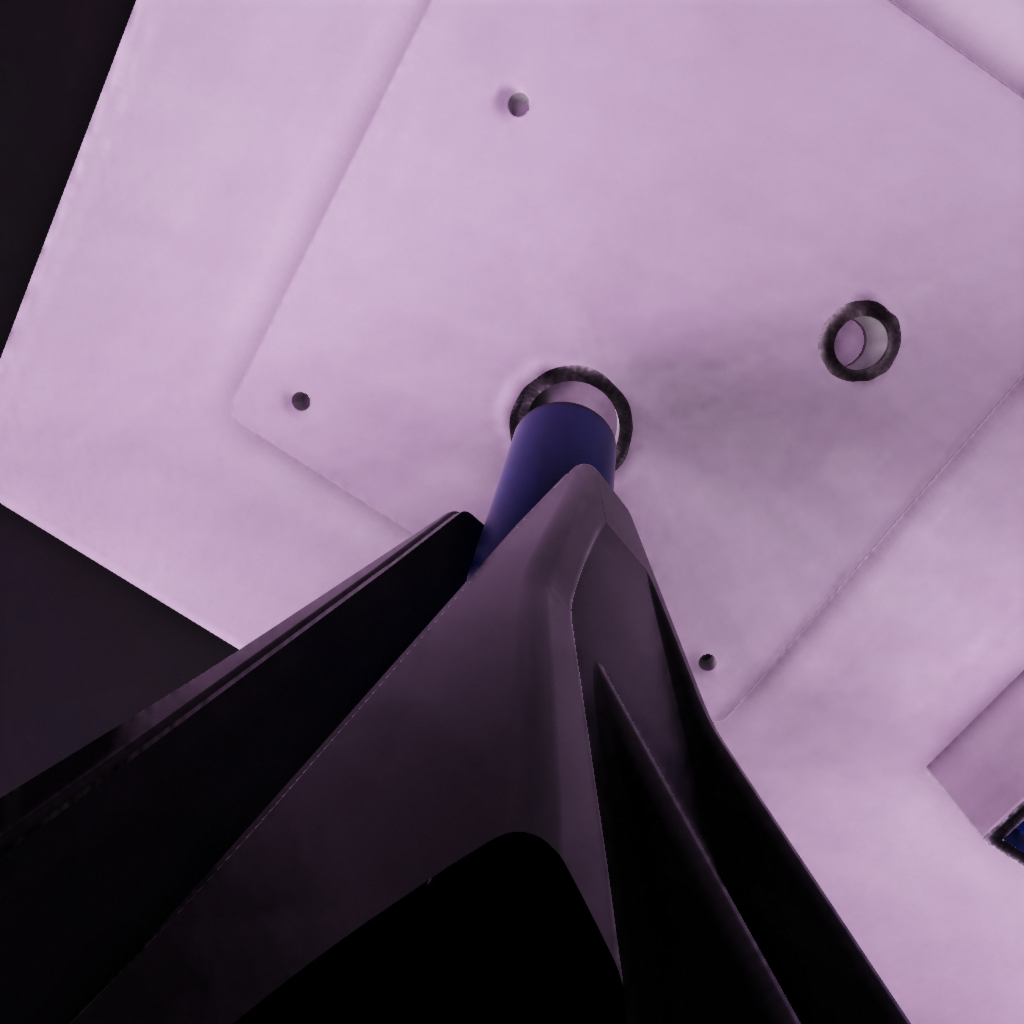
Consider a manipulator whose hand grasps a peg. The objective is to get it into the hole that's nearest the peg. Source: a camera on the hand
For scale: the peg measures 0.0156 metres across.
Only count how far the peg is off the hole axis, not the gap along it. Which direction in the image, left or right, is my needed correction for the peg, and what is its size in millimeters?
Right, 0.9 mm
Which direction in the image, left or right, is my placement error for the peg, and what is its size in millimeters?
Left, 0.9 mm
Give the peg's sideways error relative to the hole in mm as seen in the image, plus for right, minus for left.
-0.9 mm
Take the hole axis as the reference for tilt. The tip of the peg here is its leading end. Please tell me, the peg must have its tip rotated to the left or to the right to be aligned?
To the left.
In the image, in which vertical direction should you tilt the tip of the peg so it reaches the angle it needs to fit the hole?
Down
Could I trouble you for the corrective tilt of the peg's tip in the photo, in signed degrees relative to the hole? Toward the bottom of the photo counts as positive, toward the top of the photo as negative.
+20.8°
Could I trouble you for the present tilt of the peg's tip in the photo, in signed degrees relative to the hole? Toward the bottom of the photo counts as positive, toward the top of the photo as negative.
-20.8°
